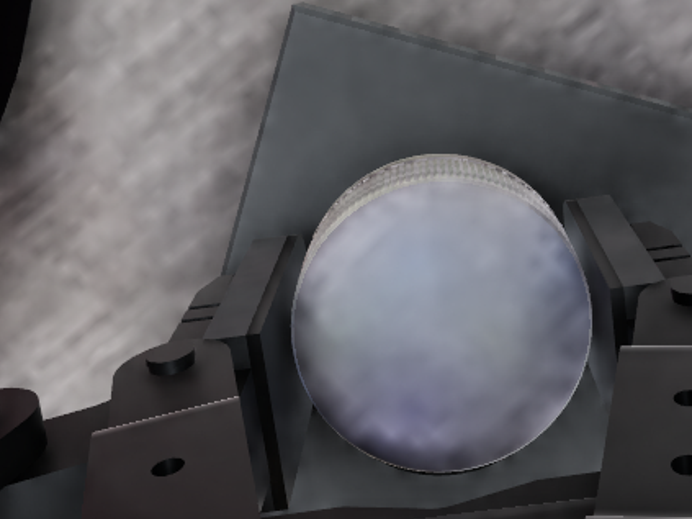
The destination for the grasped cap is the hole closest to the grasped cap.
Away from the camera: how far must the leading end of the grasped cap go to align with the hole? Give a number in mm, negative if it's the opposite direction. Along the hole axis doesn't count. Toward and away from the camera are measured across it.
14.2
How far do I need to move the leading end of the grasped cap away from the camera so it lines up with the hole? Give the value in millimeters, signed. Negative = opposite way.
14.2
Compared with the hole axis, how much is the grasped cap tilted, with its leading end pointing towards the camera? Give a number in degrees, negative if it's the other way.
-1
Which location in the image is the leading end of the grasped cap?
(440, 288)
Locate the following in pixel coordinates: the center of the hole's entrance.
(444, 352)
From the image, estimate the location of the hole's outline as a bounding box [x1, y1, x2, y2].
[314, 226, 570, 475]
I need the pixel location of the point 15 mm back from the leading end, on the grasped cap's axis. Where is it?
(442, 321)
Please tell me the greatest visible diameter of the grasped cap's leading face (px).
274 px
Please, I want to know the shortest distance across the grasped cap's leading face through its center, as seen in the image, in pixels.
266 px
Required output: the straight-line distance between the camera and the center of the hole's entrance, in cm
16.8 cm
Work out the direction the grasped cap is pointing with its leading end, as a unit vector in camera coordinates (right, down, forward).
[-0.07, -0.07, 0.99]
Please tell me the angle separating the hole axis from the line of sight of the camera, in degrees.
21°
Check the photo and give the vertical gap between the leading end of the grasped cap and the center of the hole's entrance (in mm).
12.3 mm
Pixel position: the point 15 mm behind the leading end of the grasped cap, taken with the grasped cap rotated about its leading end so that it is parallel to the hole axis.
(444, 323)
